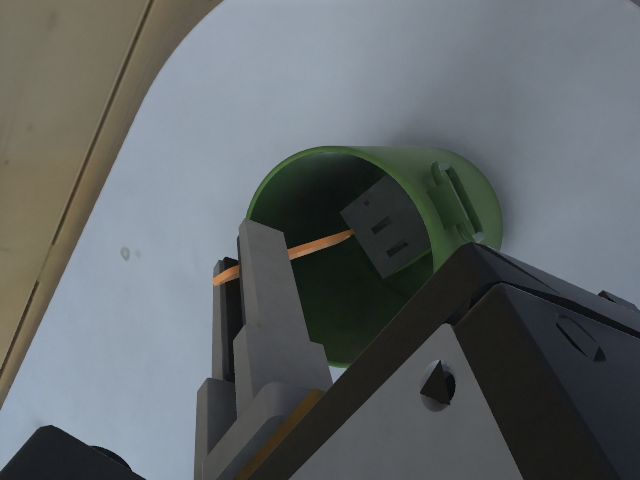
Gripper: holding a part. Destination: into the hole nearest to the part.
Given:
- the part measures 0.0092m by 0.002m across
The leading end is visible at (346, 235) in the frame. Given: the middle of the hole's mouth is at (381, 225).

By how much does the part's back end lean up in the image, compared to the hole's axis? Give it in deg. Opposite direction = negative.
-1
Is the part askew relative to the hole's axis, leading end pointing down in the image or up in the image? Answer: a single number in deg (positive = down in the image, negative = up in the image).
-1
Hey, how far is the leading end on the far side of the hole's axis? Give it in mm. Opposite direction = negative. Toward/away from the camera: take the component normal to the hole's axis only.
+3.7
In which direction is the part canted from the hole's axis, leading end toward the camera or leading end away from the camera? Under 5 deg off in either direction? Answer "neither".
neither
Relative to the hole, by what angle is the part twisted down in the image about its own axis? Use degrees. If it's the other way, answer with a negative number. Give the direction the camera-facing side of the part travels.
+7
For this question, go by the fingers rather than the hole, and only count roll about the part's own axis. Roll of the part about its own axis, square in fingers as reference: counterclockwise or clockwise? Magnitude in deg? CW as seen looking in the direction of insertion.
20 deg clockwise
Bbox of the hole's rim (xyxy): [370, 215, 392, 234]
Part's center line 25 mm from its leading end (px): (313, 246)
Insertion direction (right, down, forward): [0.52, -0.15, 0.84]
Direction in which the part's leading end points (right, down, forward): [0.53, -0.17, 0.83]
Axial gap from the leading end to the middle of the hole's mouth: 25.1 mm
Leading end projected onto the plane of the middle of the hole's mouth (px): (373, 227)
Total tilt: 1 deg
